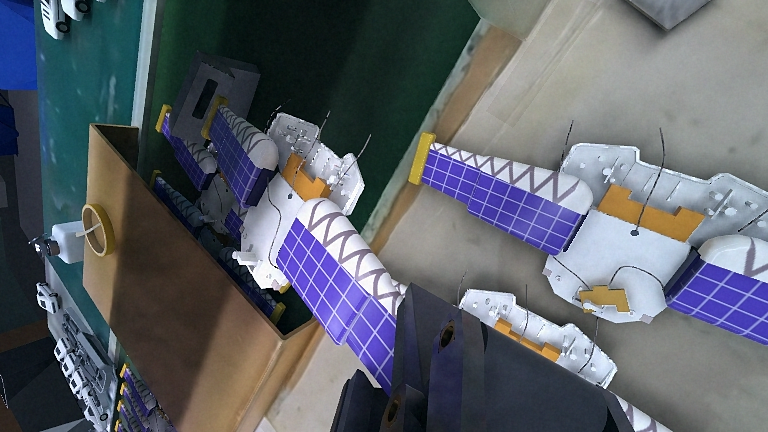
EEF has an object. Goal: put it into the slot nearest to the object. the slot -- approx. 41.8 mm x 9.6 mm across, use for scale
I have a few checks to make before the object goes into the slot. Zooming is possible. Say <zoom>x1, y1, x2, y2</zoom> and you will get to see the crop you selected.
<zoom>110, 30, 300, 220</zoom>
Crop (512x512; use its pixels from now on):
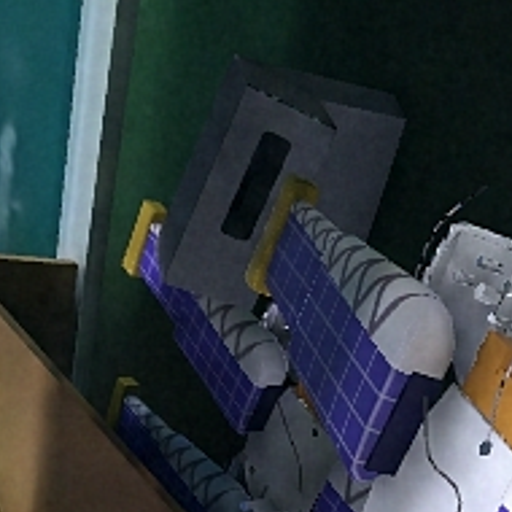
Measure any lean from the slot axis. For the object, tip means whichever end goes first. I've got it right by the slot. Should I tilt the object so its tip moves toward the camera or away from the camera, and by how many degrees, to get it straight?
Tip toward the camera, 3°
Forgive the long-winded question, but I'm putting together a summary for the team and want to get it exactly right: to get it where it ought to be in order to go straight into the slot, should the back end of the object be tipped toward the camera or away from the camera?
Away
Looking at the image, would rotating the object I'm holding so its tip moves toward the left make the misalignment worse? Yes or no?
Yes
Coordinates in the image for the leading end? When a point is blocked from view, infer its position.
[277, 229]
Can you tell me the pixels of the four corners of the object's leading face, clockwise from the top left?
[288, 169], [313, 180], [266, 287], [241, 278]
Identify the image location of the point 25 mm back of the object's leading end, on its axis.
[299, 257]
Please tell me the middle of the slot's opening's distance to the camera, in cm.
36.6 cm
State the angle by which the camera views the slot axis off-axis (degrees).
23
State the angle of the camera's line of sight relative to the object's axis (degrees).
23
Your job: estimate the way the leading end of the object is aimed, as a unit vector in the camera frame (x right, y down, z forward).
[-0.60, -0.54, 0.58]
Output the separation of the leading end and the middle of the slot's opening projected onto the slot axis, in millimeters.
34.1
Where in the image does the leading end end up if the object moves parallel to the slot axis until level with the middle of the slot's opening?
[260, 188]
